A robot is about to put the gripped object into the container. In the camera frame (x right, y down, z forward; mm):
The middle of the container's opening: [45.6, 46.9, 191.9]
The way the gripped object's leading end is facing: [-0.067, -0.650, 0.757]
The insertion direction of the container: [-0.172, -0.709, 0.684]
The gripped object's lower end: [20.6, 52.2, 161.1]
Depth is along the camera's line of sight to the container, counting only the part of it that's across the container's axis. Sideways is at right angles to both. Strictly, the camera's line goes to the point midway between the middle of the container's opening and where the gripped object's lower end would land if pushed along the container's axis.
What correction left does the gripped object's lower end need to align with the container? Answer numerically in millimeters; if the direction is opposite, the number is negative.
-23
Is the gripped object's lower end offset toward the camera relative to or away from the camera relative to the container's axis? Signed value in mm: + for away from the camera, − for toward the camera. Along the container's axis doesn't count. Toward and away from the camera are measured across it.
-26
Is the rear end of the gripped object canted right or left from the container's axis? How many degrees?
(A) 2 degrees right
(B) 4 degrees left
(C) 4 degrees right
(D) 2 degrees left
B
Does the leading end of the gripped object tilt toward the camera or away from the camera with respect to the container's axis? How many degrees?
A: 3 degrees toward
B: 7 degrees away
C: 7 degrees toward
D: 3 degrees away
B
